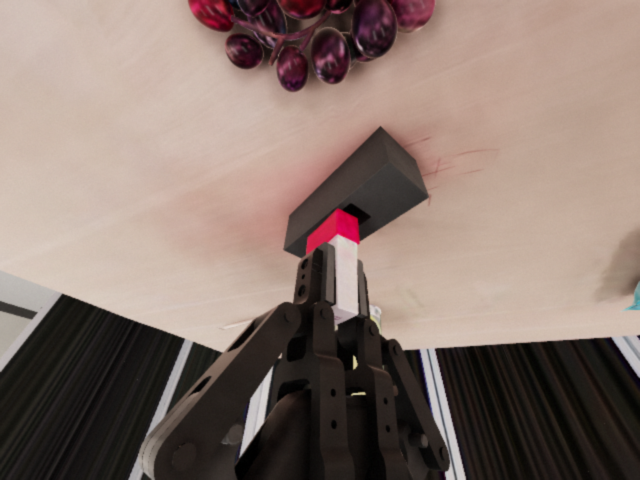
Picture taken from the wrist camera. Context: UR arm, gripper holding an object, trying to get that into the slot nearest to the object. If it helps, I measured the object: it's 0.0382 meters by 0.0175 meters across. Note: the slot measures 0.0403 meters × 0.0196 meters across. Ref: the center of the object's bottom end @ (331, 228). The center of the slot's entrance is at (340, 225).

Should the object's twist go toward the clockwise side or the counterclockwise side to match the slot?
clockwise

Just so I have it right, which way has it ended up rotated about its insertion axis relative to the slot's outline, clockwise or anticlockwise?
Anticlockwise

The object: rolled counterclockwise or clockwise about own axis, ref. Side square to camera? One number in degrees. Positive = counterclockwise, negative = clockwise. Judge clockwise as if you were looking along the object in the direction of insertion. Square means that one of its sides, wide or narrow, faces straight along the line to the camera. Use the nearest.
-35

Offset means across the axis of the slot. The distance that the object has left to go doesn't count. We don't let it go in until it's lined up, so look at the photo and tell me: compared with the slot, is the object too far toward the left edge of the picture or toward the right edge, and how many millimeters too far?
Toward the left edge, 6.7 mm
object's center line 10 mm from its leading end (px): (331, 239)
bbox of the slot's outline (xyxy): [312, 202, 371, 244]
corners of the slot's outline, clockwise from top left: (312, 233), (351, 202), (371, 216), (332, 244)
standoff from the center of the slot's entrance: 3.1 mm
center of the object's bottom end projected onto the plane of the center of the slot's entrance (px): (331, 225)
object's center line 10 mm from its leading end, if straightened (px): (331, 239)
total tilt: 1 degree
